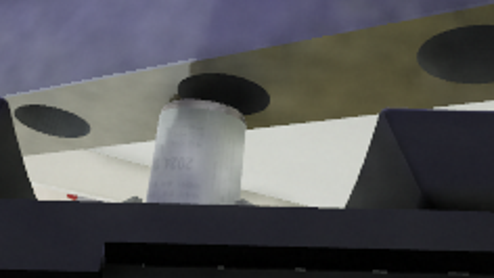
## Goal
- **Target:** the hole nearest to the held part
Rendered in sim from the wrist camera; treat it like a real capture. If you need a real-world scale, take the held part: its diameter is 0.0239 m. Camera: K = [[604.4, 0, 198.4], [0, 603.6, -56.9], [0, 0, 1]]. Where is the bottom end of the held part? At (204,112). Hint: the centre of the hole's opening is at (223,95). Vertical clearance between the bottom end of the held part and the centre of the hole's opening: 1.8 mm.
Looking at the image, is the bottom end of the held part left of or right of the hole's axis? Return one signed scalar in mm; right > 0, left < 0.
-4.6

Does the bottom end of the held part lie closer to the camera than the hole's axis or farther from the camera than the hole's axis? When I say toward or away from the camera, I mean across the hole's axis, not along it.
Farther

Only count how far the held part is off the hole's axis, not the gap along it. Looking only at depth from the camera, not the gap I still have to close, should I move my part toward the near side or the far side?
Toward the near side.

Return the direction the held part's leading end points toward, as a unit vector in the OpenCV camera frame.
[0.13, -0.83, 0.54]

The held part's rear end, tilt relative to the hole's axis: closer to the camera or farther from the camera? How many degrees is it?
Farther, 6 deg

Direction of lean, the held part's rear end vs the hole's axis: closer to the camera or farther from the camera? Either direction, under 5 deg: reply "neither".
Farther

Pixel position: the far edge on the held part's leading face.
(202,124)

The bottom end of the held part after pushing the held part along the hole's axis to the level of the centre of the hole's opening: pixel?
(205,105)

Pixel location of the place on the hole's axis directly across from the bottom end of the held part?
(222,102)

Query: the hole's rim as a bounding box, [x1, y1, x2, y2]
[177, 73, 270, 116]

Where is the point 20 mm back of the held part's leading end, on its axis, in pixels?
(194,187)
